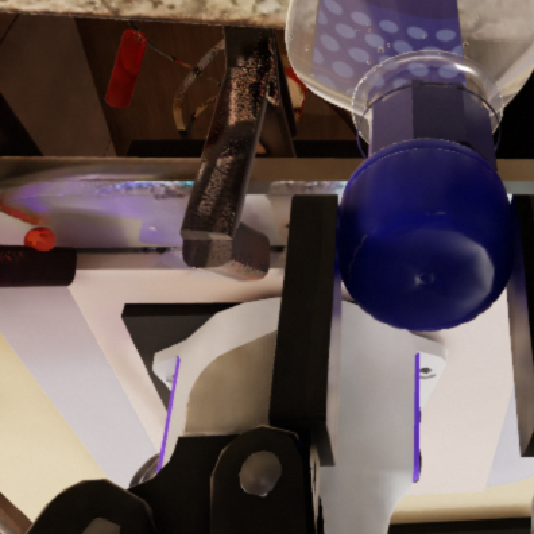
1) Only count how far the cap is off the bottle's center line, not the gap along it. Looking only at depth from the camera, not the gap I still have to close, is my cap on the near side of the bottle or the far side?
It's on the near side.
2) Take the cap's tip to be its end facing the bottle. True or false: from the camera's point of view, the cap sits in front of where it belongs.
True
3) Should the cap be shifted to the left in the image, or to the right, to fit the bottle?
It should be shifted to the right.
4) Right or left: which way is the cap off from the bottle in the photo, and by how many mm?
Left, 1.6 mm
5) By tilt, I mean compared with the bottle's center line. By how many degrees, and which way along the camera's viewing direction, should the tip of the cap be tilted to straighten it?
14° toward the camera
